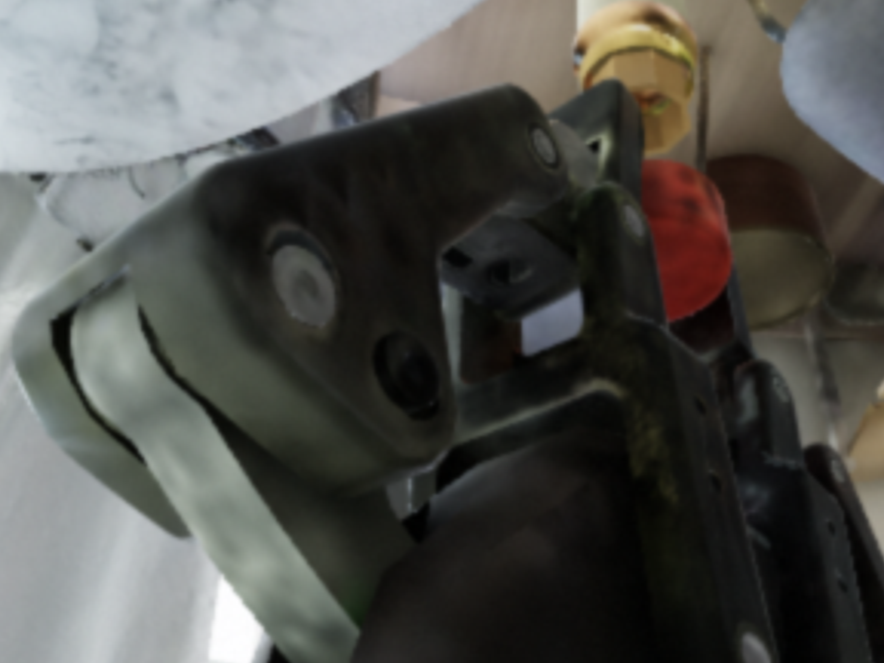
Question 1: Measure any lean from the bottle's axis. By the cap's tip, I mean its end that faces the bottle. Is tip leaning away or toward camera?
away

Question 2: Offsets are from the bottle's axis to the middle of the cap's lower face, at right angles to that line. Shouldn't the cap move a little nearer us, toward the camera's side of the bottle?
No
